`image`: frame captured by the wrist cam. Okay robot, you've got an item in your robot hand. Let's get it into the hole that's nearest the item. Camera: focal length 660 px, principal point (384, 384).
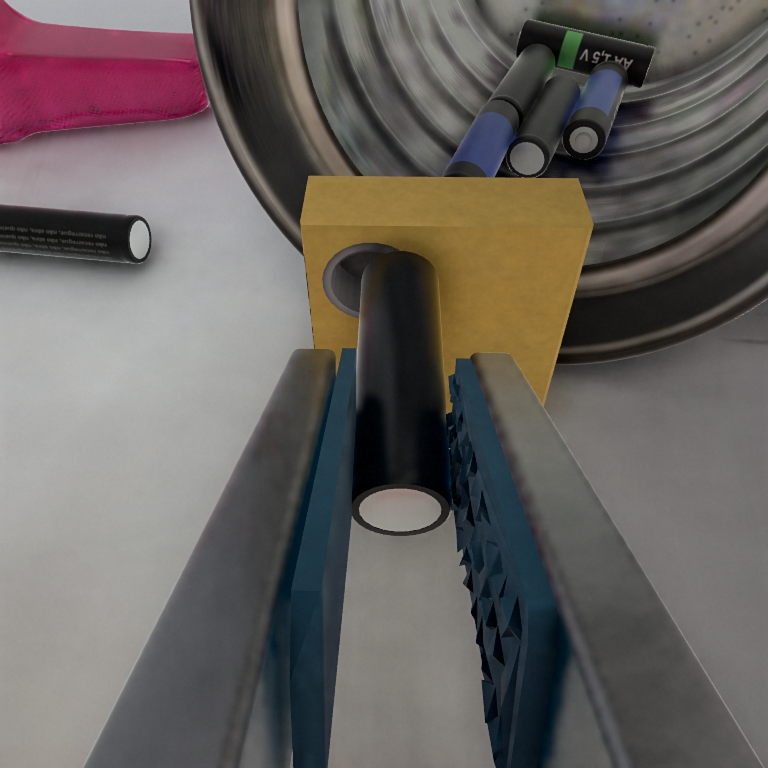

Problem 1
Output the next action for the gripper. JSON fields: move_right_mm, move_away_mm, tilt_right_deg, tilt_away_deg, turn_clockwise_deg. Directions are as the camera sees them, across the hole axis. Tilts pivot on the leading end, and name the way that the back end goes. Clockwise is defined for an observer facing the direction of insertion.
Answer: {"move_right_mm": -5.3, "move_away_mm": 2.9, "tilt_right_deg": 0, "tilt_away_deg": 0, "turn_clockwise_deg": 0}
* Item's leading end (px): (399, 275)
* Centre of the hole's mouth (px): (371, 283)
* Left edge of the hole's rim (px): (330, 282)
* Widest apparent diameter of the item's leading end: 73 px
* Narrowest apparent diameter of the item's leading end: 57 px
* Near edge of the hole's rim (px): (371, 249)
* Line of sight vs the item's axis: 39°
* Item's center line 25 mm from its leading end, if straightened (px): (399, 373)
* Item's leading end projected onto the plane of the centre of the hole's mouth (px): (400, 272)
